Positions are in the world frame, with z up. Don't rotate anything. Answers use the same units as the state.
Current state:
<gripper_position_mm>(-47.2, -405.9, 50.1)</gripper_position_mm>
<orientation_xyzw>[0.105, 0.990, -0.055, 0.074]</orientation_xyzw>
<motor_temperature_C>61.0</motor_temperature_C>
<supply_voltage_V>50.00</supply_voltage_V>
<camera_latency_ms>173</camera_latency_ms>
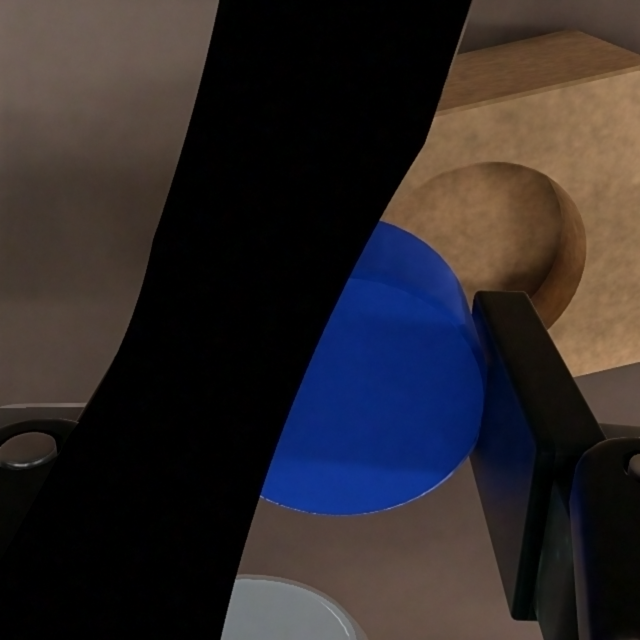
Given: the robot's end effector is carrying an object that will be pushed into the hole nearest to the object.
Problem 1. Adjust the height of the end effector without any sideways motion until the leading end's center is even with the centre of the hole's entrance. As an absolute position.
(-47.2, -405.9, 32.5)
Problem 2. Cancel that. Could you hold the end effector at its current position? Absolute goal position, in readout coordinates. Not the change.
(-47.2, -405.9, 50.1)
